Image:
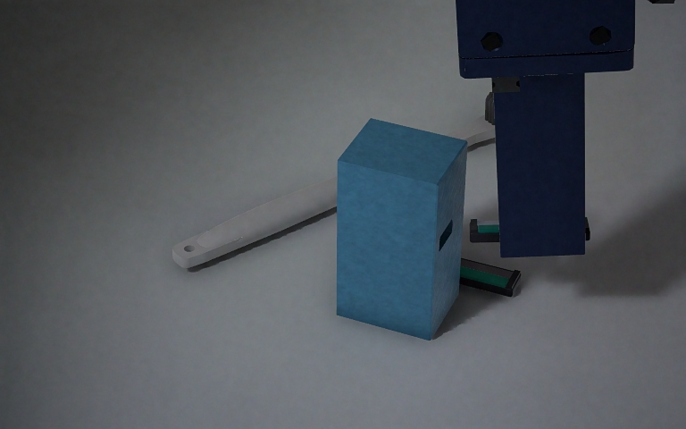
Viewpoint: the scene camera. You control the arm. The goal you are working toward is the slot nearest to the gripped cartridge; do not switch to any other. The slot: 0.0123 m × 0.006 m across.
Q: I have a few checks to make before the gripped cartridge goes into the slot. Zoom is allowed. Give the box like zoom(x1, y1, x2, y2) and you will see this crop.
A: zoom(420, 170, 520, 270)
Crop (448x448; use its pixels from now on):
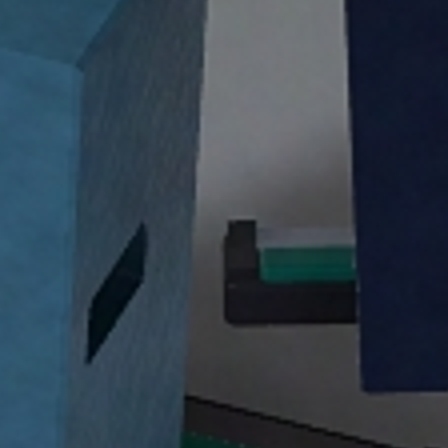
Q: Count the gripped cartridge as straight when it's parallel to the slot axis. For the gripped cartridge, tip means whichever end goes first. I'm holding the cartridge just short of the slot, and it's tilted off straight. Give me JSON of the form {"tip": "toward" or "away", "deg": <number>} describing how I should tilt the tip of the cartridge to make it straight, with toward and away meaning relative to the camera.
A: {"tip": "away", "deg": 14}
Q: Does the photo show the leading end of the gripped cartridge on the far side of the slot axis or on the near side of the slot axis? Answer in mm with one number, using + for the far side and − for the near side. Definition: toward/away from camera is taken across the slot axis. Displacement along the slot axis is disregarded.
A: +2.9
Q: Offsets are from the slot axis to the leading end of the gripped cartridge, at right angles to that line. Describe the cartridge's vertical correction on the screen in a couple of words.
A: Move it down
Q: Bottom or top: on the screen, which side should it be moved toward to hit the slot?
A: bottom
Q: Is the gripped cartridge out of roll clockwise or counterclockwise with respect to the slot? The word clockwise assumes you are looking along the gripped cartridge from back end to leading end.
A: clockwise
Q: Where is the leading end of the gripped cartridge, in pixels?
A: (222, 273)
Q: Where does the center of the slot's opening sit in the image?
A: (116, 291)
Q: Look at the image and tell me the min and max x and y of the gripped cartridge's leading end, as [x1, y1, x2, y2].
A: [221, 223, 223, 326]
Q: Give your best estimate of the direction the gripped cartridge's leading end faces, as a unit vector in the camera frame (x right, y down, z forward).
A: [-1.00, 0.02, 0.08]
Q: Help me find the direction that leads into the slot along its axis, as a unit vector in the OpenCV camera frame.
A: [-0.92, -0.24, 0.32]
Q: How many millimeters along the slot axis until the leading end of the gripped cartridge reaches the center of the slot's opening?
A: 6.5 mm
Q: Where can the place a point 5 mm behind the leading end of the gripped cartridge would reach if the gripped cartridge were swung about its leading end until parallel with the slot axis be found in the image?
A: (287, 290)
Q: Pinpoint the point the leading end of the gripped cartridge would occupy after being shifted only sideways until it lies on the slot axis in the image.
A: (201, 313)
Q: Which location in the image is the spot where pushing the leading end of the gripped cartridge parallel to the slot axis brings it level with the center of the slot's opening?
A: (137, 252)
